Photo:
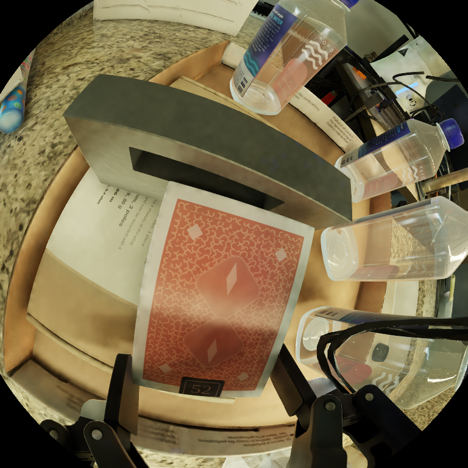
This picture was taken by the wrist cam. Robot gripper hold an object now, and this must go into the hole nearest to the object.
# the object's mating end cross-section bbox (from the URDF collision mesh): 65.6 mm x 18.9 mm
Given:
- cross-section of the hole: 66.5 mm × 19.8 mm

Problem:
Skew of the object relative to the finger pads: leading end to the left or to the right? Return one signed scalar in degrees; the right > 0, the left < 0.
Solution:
16

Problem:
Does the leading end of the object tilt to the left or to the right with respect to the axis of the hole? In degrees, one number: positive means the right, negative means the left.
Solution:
1

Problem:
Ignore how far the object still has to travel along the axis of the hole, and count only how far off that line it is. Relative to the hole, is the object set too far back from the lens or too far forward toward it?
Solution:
Too far back from the lens, 6.0 mm.

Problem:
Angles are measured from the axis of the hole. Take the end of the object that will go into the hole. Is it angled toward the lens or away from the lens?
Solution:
Toward the lens

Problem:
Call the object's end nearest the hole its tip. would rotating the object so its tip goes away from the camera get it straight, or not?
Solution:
yes

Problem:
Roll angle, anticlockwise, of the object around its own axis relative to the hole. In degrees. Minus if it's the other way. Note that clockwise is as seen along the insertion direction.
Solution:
6

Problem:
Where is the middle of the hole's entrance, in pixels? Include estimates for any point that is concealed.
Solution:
x=205, y=182

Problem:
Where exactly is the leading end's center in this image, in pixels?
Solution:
x=243, y=207

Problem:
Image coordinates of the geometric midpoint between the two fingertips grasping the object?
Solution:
x=201, y=353

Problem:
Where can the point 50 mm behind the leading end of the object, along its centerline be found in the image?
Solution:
x=215, y=317

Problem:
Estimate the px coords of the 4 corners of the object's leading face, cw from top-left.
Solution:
x=168, y=179, x=315, y=227, x=294, y=229, x=172, y=191

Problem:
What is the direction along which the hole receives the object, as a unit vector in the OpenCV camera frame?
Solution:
[0.20, -0.95, 0.24]

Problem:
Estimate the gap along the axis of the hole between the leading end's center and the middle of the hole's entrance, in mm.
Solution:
4.4 mm

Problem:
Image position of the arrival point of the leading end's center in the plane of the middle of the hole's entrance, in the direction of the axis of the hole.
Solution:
x=245, y=199
